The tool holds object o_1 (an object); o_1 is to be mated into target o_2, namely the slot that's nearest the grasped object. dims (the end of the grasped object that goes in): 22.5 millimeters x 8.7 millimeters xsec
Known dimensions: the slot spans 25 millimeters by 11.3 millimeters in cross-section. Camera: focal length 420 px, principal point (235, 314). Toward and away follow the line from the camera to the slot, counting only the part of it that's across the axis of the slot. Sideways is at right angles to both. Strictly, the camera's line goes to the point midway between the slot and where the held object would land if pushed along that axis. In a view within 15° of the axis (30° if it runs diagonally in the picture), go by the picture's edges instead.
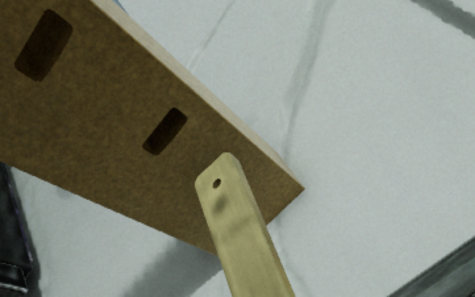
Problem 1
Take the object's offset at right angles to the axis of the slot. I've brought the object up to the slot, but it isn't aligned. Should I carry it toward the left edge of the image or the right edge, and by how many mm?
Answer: The left edge, 11.2 mm
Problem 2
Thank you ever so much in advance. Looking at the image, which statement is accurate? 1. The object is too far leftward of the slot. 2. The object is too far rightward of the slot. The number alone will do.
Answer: 2
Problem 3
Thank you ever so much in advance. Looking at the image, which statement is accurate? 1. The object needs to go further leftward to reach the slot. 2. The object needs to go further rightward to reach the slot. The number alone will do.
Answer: 1
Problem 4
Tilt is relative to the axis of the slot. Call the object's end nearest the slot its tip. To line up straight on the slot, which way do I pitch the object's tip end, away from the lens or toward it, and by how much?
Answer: Toward the lens, 6°
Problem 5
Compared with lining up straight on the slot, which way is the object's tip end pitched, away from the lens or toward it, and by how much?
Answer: Away from the lens, 6°
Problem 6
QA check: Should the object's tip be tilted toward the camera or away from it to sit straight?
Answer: The tip should be tilted 6° toward the camera.
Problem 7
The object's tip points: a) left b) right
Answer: b
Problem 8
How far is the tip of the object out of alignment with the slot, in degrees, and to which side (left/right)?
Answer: 8 degrees, right
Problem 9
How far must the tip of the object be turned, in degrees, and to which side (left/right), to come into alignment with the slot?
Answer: 8 degrees, left
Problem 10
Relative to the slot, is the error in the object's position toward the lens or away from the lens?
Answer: Away from the lens
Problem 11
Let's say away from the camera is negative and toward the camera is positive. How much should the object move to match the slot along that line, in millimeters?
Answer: +7.7 mm
